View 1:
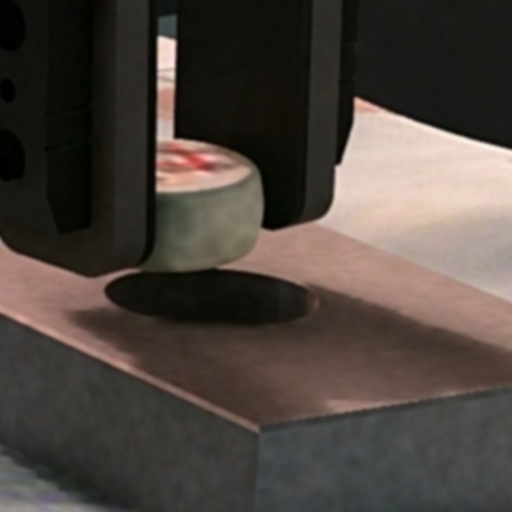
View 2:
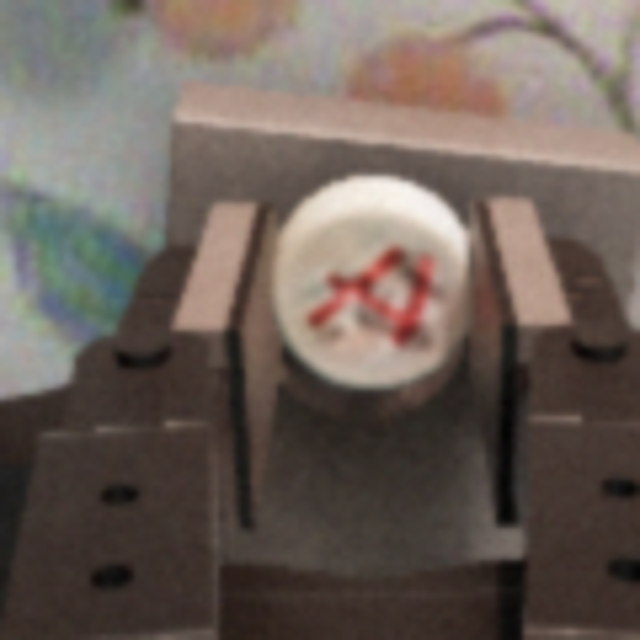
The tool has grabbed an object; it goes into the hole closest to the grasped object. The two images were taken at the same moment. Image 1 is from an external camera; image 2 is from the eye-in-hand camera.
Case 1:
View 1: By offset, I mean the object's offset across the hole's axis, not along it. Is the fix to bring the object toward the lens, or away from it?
Toward the lens, 8 mm.
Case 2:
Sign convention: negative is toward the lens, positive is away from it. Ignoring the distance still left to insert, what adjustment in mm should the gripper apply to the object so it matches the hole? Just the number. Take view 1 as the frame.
-8
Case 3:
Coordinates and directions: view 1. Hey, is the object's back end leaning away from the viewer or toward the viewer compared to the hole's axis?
Toward
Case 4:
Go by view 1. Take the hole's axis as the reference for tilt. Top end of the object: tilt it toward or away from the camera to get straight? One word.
away
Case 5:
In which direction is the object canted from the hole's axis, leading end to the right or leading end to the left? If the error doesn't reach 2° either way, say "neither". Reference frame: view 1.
neither
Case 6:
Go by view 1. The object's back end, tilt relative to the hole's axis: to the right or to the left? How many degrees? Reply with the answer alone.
Left, 1.3°
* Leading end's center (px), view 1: (159, 243)
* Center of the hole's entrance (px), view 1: (211, 296)
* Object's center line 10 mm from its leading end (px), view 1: (161, 165)
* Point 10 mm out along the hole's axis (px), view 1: (216, 216)
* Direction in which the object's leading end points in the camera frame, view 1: [-0.06, 0.95, 0.30]
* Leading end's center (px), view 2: (373, 266)
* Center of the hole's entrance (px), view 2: (365, 331)
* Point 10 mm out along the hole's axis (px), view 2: (369, 367)
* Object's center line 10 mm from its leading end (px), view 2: (373, 302)
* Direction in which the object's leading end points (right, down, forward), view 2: [0.00, -0.41, 0.91]
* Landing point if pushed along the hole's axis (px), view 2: (371, 254)
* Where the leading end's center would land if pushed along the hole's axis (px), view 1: (157, 274)
